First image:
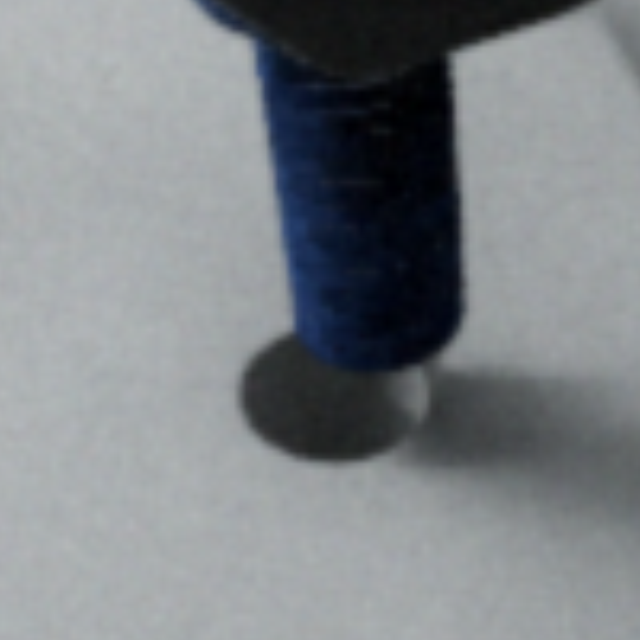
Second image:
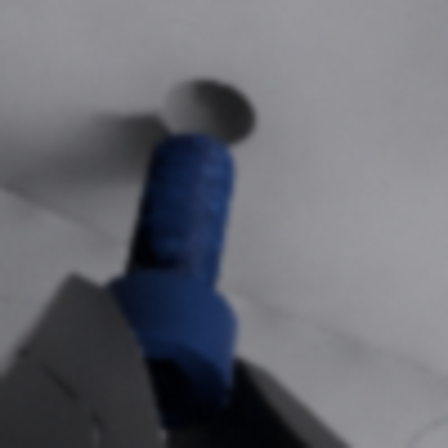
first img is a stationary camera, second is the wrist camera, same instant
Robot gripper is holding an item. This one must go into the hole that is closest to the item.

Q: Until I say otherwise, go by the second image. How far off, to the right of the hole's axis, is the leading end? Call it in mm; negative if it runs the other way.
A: -0.2

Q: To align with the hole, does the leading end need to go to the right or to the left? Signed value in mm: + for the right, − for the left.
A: 0.2

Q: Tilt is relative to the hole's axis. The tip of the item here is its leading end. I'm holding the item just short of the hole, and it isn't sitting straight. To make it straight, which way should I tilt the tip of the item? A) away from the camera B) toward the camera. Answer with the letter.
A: B

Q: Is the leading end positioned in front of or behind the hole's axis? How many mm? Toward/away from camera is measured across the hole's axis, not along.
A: behind, 2.5 mm

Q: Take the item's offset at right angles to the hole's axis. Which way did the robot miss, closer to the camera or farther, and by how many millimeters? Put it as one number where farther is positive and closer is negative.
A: +2.5 mm

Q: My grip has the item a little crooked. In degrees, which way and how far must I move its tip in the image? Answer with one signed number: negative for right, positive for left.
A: -2°

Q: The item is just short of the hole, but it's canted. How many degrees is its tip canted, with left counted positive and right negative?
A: +2°
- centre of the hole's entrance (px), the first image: (332, 391)
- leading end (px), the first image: (379, 315)
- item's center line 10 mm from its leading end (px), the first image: (364, 155)
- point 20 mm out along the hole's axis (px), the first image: (328, 67)
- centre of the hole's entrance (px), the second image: (207, 115)
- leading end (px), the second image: (193, 163)
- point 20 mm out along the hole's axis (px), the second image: (169, 270)
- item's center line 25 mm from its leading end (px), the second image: (156, 359)
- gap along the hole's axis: 4.4 mm
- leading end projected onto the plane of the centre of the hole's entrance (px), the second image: (201, 131)
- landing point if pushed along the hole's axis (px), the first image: (378, 377)
